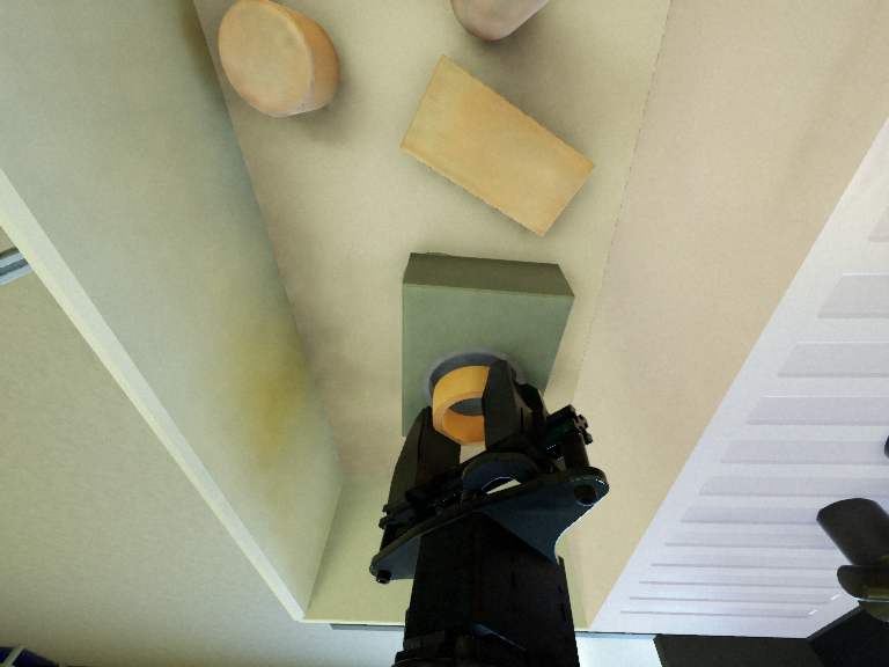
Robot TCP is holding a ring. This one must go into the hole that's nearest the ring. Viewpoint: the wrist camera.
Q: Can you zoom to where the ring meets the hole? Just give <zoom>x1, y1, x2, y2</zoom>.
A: <zoom>380, 290, 570, 480</zoom>
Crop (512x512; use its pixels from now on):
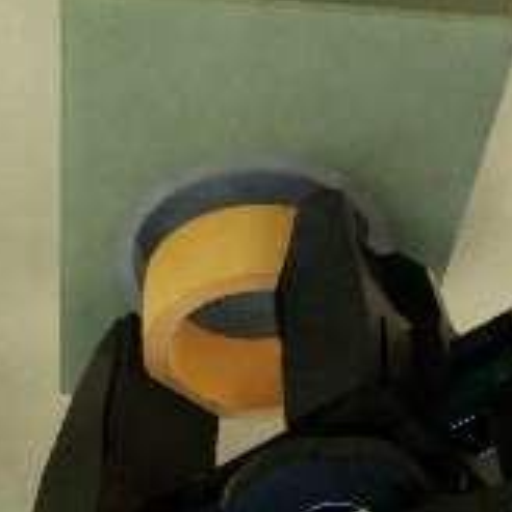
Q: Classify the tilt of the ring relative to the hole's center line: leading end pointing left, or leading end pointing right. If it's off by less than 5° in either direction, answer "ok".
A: ok
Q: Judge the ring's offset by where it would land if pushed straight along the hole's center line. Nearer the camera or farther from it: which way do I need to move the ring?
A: Nearer the camera.
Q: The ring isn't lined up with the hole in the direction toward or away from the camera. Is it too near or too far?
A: Too far
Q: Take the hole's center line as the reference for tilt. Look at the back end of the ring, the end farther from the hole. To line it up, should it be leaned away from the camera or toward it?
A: Toward it
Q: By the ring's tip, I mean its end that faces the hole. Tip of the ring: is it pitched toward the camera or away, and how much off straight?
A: Toward, 4°
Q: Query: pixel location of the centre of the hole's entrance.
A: (253, 264)
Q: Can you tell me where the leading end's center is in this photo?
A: (256, 284)
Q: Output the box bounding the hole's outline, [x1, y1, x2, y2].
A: [132, 169, 376, 346]
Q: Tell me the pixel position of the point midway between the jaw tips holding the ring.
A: (257, 297)
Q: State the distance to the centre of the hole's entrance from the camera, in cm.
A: 18.2 cm
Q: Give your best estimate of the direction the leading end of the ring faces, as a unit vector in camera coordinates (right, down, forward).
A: [0.01, -0.63, 0.78]
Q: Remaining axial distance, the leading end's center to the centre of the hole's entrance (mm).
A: 2.6 mm
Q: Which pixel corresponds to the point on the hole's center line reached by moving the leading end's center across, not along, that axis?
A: (253, 274)
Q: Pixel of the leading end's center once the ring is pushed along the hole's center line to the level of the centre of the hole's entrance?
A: (255, 274)
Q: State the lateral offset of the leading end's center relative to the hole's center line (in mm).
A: 2.6 mm
